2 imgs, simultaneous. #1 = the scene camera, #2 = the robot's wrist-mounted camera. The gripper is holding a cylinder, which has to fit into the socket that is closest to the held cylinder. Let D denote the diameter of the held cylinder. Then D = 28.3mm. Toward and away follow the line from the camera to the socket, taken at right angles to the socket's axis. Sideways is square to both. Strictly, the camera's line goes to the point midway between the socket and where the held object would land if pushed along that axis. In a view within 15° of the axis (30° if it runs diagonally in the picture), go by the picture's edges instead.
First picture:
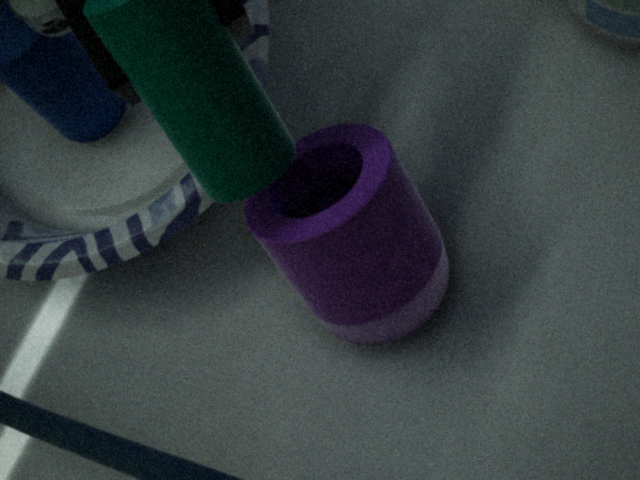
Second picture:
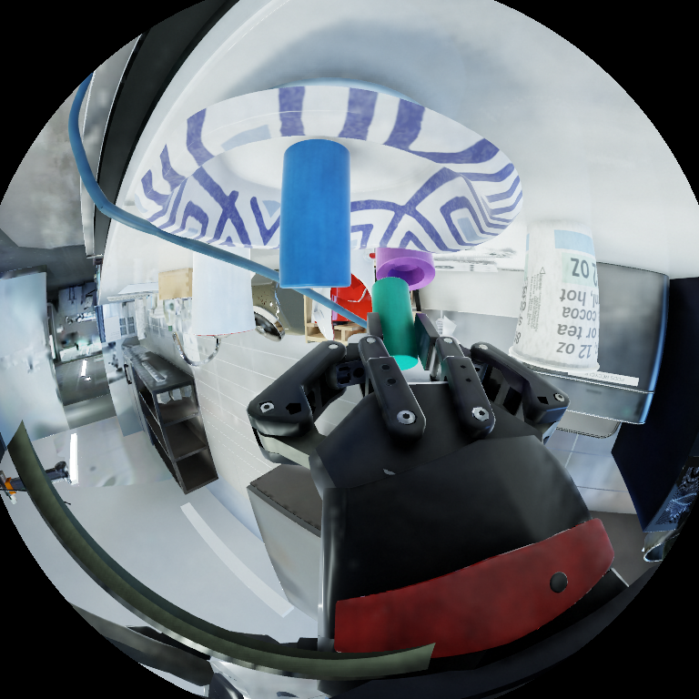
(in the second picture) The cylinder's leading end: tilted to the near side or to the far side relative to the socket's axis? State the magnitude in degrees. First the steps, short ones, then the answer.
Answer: If it were straight, the cylinder would be seen about 58° from end-on
It's seen about 53° from end-on
Its rear end leans 58 - 53 = 5° to the near side, so its leading end points to the far side
Answer: far side, 5 degrees

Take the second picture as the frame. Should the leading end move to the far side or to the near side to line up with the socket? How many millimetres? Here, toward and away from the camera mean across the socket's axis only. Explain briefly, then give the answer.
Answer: The second picture: leading end at (389, 288), socket at (405, 275)
The first picture: leading end at (252, 170), socket at (315, 179)
Let g be the gap along the axis, d the offset away from the second picture's camera, and s the offset to the right in the second picture
s ≈ -12.9 mm
In the second picture it looks 8.6 mm out along the axis: 0.83 g + 0.56 d + 0.02 s = 8.6
In the first picture it looks 11.7 mm out along the axis: 0.83 g - 0.56 d + 0.1 s = 11.7
Solving: g = 13.2 mm, d = -3.7 mm
Answer: far side, 3.7 mm

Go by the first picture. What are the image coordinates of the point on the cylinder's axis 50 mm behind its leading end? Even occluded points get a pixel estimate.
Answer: (154, 16)

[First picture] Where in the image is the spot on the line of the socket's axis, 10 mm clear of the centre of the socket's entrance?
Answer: (299, 154)

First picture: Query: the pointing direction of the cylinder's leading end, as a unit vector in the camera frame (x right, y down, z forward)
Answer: [0.45, 0.72, 0.52]

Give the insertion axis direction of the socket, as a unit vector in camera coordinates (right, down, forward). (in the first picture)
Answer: [0.45, 0.65, 0.61]

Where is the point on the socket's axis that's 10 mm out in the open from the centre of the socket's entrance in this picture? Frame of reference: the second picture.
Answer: (406, 286)

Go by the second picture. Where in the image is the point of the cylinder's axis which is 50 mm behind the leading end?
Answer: (395, 349)

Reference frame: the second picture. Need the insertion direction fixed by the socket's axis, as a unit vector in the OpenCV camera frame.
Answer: [0.04, -0.95, 0.31]

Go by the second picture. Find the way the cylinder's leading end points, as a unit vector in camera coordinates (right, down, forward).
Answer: [0.00, -0.91, 0.41]

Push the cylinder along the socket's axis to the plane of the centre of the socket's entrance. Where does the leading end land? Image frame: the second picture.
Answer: (389, 274)

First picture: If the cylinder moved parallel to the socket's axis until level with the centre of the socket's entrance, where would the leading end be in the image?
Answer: (275, 202)

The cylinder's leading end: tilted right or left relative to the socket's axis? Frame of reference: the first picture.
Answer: left

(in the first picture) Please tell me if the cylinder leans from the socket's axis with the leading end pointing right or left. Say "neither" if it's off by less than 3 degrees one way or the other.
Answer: neither
